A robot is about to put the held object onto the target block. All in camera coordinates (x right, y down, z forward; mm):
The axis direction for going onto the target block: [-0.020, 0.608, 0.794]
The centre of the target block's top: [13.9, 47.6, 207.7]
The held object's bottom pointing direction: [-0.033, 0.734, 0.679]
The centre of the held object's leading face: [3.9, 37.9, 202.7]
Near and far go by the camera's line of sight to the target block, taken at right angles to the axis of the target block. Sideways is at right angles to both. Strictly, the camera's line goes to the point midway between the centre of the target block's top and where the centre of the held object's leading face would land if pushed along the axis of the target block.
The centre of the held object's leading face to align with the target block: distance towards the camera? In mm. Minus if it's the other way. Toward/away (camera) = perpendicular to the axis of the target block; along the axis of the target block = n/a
3

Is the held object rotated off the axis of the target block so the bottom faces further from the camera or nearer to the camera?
nearer

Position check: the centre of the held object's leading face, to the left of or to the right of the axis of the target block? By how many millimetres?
left, 11 mm
